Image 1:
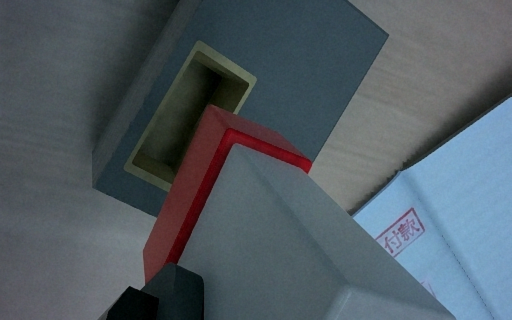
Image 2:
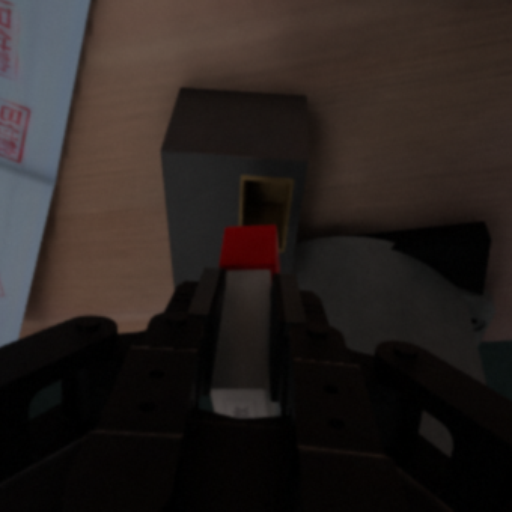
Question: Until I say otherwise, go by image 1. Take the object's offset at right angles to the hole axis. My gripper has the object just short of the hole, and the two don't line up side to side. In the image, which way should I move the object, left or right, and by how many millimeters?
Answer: Right, 4 mm

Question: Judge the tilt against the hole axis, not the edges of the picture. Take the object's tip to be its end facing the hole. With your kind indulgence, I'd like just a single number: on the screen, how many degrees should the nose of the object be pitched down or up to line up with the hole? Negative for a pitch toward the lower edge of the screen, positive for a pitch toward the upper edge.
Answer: -5°

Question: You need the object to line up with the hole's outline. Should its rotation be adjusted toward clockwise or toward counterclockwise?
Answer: It should be adjusted toward clockwise.

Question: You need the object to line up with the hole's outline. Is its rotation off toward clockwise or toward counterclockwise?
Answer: It's off toward counterclockwise.

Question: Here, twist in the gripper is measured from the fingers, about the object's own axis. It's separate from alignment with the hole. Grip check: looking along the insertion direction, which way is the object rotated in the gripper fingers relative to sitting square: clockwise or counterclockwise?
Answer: Counterclockwise

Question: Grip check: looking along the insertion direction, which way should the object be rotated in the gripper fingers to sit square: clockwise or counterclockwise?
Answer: Clockwise

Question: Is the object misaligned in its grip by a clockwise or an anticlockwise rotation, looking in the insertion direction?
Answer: Anticlockwise

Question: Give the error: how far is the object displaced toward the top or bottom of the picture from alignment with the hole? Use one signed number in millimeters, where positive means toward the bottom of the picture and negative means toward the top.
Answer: +10 mm

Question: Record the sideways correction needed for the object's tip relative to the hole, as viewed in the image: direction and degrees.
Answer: Left, 4°

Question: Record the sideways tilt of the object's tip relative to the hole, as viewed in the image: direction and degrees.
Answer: Right, 4°
